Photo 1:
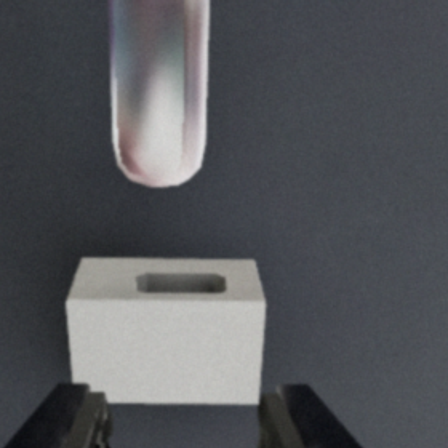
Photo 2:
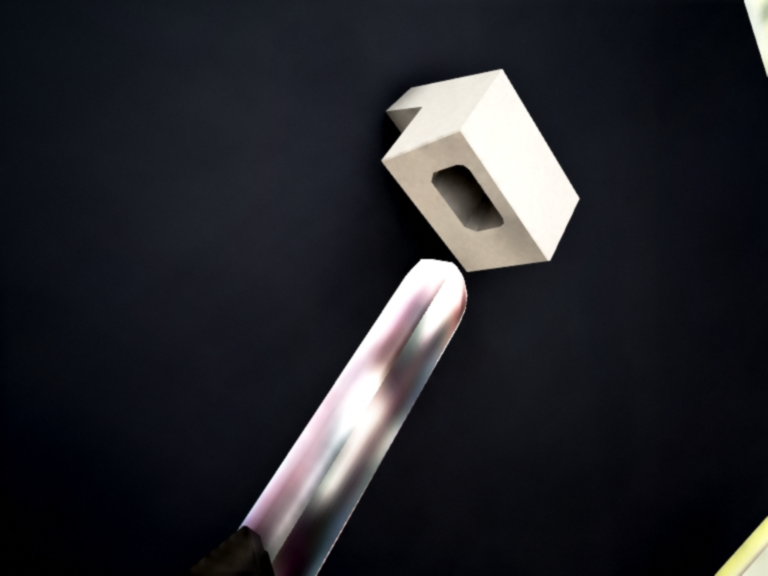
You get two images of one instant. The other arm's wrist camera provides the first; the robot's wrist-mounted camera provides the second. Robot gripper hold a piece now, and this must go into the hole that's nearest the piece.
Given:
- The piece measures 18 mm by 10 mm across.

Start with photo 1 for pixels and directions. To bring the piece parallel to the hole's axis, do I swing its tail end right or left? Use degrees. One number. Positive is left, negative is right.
0
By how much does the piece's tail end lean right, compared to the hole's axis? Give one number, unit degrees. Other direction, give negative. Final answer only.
0
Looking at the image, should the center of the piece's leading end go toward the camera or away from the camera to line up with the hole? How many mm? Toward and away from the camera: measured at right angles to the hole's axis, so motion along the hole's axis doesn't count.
Away, 3 mm
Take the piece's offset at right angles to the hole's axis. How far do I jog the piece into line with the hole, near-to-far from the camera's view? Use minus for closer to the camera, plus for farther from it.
+3 mm
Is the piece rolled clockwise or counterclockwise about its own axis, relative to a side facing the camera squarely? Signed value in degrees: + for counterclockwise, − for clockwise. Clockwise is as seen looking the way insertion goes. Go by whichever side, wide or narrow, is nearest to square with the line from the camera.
-22
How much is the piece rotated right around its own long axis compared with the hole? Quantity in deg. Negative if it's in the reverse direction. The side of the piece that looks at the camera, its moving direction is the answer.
-20
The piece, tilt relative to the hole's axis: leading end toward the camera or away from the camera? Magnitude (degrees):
Toward, 1°
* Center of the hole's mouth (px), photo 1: [180, 282]
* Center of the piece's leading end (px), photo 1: [159, 184]
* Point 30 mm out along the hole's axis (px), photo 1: [181, 144]
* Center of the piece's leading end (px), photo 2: [449, 273]
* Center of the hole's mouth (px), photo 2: [466, 200]
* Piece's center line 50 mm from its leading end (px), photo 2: [338, 455]
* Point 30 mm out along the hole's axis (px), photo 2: [414, 283]
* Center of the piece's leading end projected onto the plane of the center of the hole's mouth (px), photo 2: [486, 210]
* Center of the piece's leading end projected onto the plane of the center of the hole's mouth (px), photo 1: [160, 287]
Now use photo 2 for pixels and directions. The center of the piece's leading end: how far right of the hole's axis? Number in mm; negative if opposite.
+6
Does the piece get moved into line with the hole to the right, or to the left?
left
